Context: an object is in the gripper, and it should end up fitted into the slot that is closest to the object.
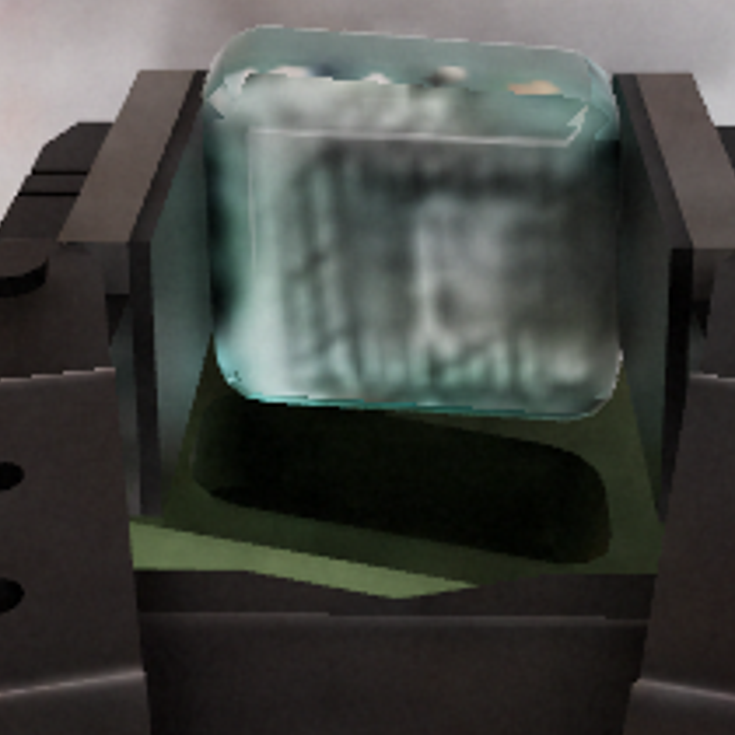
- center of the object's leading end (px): (414, 381)
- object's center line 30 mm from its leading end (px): (435, 72)
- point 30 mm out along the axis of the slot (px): (464, 169)
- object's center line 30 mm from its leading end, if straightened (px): (476, 77)
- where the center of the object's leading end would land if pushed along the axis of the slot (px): (401, 446)

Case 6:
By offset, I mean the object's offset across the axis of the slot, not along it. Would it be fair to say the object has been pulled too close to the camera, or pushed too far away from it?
pushed

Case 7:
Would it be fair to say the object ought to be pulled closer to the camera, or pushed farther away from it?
pulled

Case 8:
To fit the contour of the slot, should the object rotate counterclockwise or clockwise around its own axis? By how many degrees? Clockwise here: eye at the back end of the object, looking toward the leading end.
clockwise, 1 degree

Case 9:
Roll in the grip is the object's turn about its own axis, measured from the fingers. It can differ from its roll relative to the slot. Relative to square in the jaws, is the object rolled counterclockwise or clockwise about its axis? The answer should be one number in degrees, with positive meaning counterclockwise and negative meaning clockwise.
0

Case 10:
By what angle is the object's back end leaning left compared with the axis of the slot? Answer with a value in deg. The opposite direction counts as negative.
7

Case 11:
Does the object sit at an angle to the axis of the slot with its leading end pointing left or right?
right
